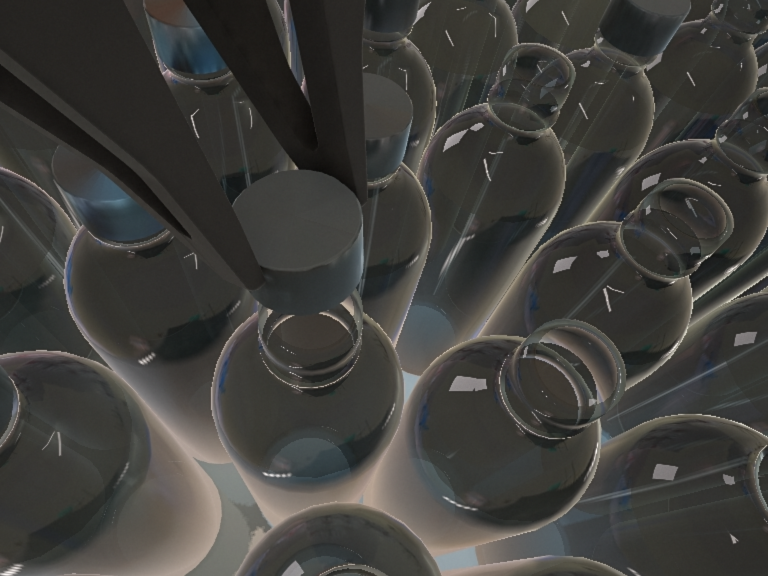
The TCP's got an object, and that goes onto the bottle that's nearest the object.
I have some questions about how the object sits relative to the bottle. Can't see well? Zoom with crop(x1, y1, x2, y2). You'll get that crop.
crop(180, 170, 420, 410)
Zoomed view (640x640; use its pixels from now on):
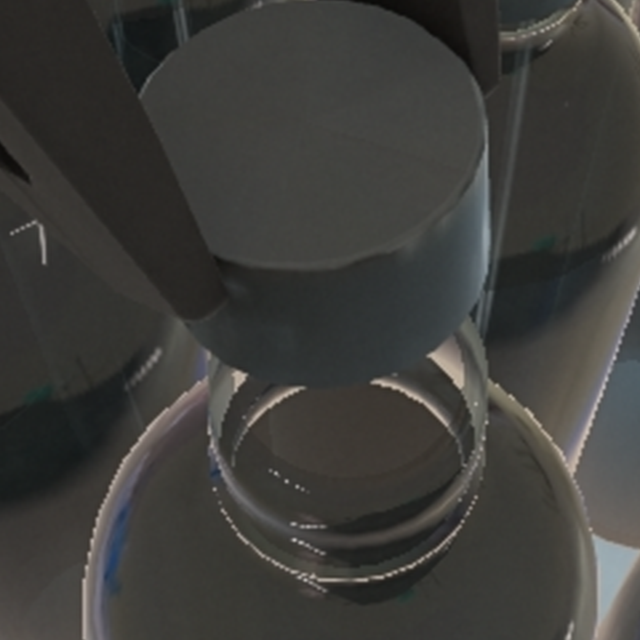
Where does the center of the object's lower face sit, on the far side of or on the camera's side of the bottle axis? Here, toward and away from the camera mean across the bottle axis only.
Far side
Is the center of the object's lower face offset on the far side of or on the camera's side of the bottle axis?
Far side
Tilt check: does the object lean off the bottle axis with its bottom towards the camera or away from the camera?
Towards
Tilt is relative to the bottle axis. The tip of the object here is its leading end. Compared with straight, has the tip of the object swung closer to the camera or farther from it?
closer
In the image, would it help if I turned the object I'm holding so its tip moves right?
No
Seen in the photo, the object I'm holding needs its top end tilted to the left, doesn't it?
No
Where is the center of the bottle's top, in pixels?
(349, 372)
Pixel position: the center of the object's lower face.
(329, 250)
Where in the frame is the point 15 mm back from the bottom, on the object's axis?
(309, 138)
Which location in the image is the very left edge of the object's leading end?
(167, 259)
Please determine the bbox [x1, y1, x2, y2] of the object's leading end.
[168, 128, 489, 388]
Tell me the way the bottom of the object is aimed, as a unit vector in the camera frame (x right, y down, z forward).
[-0.02, 0.55, 0.84]
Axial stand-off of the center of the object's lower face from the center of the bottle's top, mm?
5.1 mm
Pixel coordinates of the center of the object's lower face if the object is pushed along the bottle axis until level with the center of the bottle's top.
(330, 280)
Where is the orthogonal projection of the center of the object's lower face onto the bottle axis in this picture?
(350, 344)
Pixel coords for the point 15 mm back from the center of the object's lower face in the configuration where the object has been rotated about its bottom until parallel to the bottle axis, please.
(328, 149)
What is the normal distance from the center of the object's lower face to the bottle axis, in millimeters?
9.5 mm
